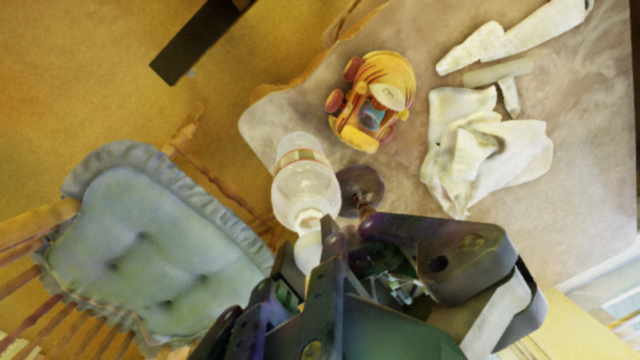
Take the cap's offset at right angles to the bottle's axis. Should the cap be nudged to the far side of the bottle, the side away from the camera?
Yes

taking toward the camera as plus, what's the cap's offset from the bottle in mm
+3.6 mm
